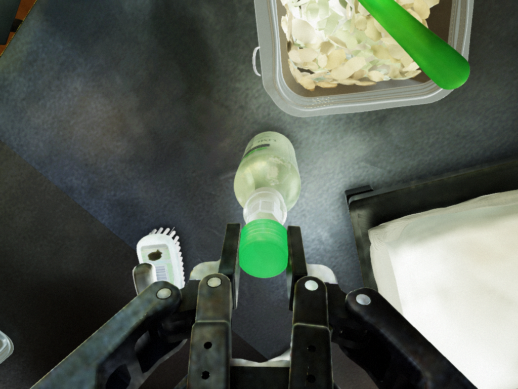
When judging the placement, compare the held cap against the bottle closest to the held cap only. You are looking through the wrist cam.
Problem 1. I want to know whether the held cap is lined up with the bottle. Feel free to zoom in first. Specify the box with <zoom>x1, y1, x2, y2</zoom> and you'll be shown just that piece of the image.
<zoom>210, 190, 310, 290</zoom>
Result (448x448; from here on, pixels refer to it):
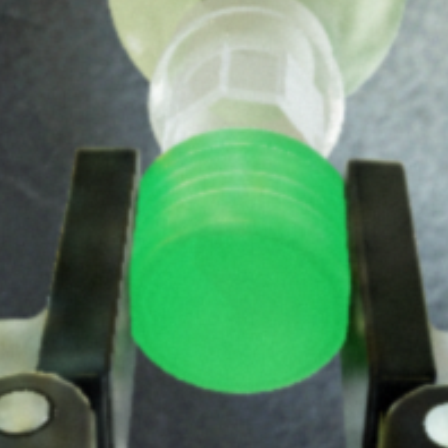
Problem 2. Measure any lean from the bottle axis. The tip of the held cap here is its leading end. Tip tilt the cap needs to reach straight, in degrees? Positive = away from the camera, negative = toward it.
+10°
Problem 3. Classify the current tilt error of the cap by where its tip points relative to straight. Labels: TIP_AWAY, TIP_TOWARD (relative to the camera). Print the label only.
TIP_TOWARD
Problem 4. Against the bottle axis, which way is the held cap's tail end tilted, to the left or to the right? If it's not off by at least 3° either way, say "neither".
neither
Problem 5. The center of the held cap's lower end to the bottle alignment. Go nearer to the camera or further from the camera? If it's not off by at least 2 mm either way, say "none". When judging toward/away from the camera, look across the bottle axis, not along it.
nearer
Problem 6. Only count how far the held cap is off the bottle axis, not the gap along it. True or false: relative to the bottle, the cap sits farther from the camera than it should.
True
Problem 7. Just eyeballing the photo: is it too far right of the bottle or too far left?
It's too far right.
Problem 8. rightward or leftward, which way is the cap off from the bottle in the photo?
rightward
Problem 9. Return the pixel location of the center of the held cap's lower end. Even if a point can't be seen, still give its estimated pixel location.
(243, 209)
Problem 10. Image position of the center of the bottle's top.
(241, 163)
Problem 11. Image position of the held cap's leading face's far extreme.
(236, 292)
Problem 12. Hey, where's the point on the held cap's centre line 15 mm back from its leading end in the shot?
(238, 294)
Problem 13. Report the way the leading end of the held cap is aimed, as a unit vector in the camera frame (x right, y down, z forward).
[0.05, -0.50, 0.86]
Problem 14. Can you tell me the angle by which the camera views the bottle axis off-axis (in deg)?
26°
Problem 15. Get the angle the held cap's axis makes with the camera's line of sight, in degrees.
37°
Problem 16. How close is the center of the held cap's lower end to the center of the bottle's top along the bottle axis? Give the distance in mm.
5 mm
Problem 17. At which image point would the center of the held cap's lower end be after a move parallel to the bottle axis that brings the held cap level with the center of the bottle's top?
(244, 190)
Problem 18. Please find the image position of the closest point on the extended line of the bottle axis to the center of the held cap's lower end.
(239, 181)
